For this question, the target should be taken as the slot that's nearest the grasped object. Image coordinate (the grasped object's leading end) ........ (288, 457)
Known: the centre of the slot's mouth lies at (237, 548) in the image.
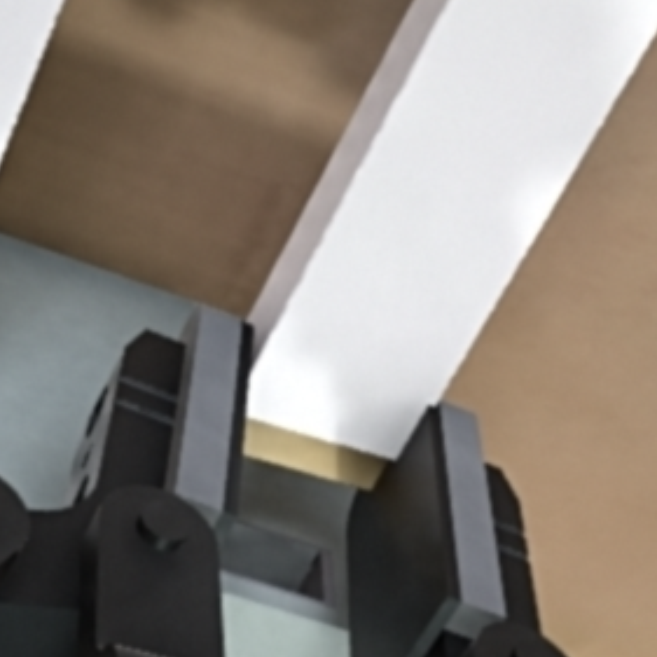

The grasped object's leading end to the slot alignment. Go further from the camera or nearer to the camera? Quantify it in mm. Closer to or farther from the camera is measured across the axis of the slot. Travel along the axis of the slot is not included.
2 mm further
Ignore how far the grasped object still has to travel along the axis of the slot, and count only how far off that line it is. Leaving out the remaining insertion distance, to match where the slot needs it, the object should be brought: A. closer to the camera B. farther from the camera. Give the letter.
B
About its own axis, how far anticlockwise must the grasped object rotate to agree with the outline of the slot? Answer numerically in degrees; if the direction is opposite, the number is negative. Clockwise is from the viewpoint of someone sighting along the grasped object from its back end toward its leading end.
-6
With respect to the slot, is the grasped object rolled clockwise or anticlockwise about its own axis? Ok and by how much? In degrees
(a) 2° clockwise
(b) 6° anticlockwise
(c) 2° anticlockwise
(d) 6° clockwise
b
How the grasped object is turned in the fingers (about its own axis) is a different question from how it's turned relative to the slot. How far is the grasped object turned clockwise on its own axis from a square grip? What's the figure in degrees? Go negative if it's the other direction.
-8
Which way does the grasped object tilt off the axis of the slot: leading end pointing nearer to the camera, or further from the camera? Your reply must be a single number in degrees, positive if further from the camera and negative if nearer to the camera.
-2
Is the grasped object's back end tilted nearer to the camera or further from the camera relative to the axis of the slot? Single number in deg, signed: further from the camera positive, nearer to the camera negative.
2
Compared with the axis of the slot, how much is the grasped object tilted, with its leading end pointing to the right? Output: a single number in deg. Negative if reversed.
-1
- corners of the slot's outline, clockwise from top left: (152, 495), (320, 550), (324, 602), (149, 547)
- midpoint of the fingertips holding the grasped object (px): (301, 449)
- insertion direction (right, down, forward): [-0.40, 0.82, 0.41]
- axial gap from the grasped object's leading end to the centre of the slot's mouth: 17 mm
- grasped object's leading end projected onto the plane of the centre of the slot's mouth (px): (236, 556)
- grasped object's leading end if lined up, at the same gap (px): (290, 449)
